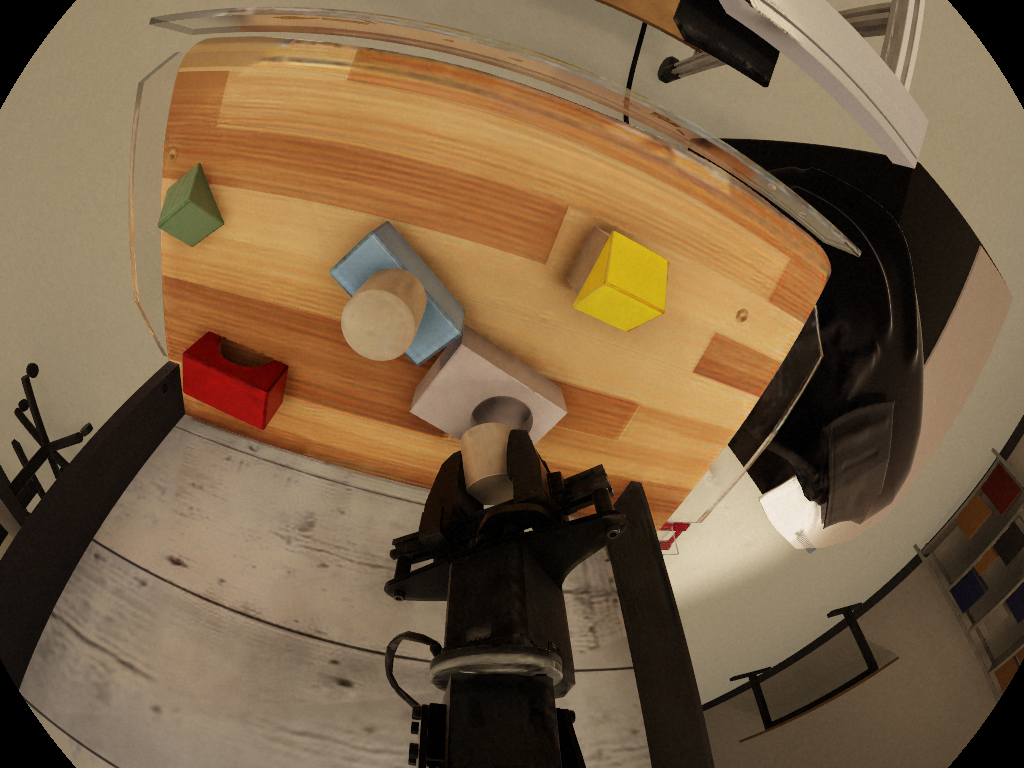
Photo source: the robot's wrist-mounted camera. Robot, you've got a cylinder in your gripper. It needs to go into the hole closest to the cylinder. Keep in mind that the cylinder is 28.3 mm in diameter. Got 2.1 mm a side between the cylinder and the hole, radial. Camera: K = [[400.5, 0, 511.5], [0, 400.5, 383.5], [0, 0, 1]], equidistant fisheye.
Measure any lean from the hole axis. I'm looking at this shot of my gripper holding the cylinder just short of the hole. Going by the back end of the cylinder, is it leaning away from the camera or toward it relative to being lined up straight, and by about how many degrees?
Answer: Away from the camera, 13°

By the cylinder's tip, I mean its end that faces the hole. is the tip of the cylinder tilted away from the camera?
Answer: no

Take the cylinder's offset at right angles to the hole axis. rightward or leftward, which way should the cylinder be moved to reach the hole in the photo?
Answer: rightward

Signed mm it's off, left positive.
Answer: 7 mm

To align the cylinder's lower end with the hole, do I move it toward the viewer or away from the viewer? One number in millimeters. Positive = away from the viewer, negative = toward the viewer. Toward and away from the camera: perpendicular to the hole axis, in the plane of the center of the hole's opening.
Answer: -2
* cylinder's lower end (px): [488, 440]
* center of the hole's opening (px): [501, 422]
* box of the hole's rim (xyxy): [470, 396, 532, 445]
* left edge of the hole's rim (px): [470, 422]
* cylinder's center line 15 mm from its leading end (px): [492, 465]
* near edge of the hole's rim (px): [501, 395]
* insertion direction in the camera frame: [-0.04, -0.53, 0.85]
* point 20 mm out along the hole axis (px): [502, 447]
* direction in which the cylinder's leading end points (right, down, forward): [-0.17, -0.70, 0.69]
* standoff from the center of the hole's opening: 12 mm
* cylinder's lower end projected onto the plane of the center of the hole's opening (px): [488, 425]
